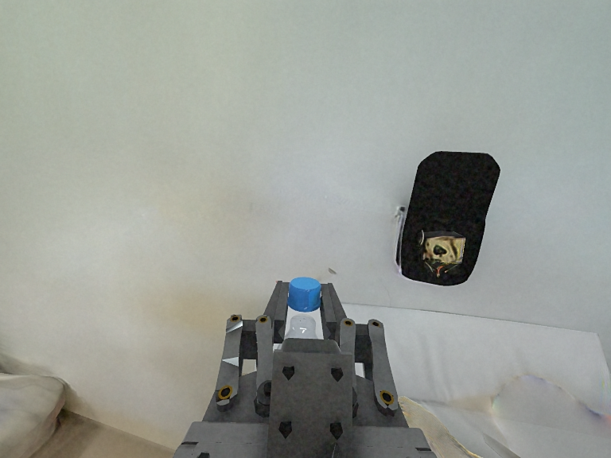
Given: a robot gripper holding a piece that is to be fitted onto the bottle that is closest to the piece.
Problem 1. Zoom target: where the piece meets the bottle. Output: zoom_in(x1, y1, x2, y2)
zoom_in(260, 260, 360, 360)
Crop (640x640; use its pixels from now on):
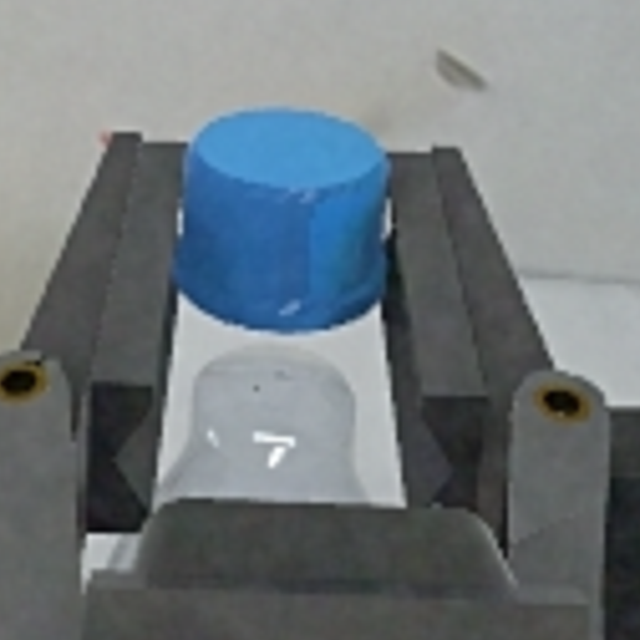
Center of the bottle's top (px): (273, 400)
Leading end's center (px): (280, 273)
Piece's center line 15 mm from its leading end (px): (285, 181)
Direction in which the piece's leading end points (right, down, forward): [-0.06, 0.99, 0.15]
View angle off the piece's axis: 61°
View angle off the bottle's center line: 49°
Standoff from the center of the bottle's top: 20.9 mm
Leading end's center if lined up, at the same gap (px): (282, 285)
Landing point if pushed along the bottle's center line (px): (271, 386)
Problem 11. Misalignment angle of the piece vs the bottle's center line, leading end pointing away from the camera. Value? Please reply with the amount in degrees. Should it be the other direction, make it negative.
-7
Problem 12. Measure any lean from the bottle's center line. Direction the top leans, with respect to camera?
Away from the camera.
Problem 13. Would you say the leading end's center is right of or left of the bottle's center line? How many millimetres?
0.6 mm left
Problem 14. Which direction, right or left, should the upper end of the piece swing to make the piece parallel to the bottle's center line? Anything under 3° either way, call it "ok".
ok
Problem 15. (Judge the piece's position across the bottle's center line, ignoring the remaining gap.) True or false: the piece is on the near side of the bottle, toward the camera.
False
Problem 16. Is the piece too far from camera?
Yes
